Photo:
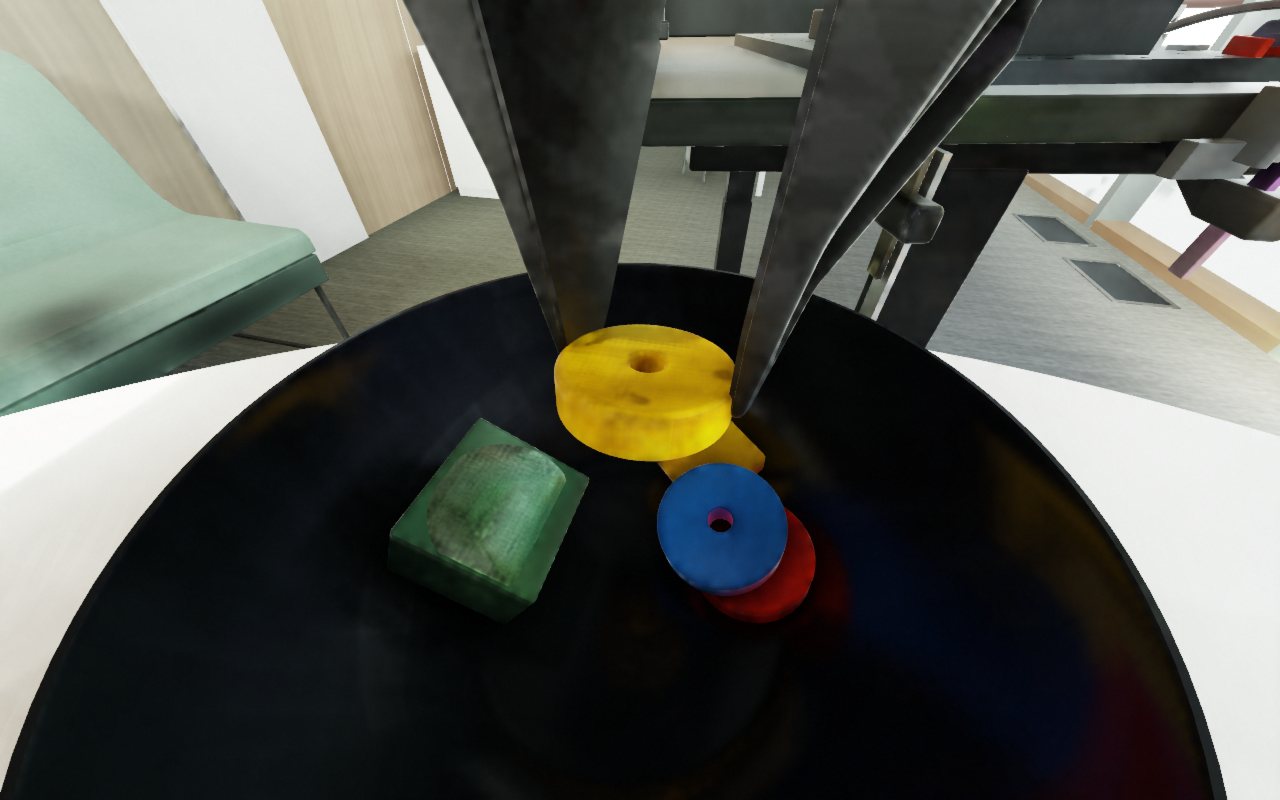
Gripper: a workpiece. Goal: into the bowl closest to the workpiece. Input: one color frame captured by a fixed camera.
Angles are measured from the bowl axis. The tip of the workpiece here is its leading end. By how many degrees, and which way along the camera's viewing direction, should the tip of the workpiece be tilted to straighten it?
8° away from the camera
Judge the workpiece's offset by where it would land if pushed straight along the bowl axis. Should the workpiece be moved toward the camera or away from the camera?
toward the camera
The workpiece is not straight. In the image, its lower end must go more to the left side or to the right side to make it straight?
right
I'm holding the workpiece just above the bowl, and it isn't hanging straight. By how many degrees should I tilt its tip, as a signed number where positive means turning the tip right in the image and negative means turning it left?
3°
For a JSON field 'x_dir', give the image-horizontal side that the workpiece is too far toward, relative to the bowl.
right
